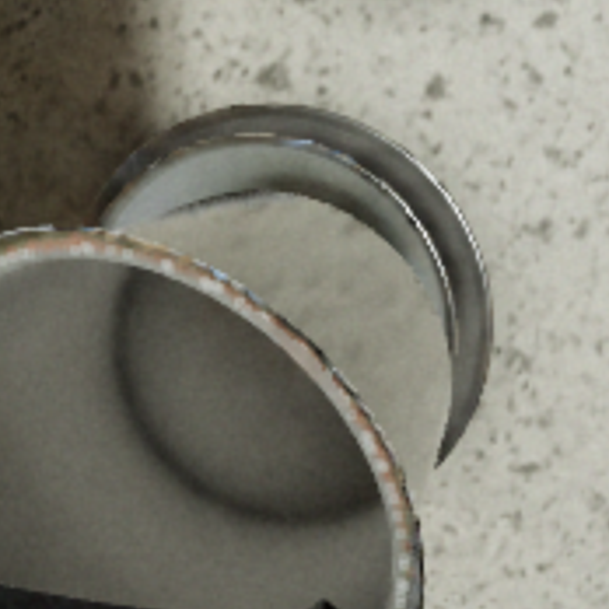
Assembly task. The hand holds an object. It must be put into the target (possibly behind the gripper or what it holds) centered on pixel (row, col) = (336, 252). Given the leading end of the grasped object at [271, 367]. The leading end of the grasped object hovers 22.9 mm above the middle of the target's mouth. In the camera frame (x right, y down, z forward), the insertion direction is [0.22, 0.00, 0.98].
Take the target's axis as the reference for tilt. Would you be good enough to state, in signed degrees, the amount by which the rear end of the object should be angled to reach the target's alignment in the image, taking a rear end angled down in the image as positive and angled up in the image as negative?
-8°
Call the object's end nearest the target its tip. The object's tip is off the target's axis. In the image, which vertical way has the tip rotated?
Up
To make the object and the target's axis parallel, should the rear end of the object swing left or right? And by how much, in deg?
Right, 7°
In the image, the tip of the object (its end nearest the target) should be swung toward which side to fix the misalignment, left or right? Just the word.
left
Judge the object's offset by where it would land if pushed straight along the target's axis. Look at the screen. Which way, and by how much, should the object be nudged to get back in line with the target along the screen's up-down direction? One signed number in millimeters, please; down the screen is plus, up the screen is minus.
-3 mm
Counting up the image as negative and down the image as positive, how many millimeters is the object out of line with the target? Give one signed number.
+3 mm
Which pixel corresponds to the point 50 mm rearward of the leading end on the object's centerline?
[185, 457]
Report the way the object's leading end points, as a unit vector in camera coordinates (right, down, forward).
[0.33, -0.14, 0.93]
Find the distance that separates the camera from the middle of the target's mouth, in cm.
22.8 cm
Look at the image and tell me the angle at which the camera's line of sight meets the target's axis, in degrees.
18°
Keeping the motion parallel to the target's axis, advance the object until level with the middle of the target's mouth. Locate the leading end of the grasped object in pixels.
[290, 347]
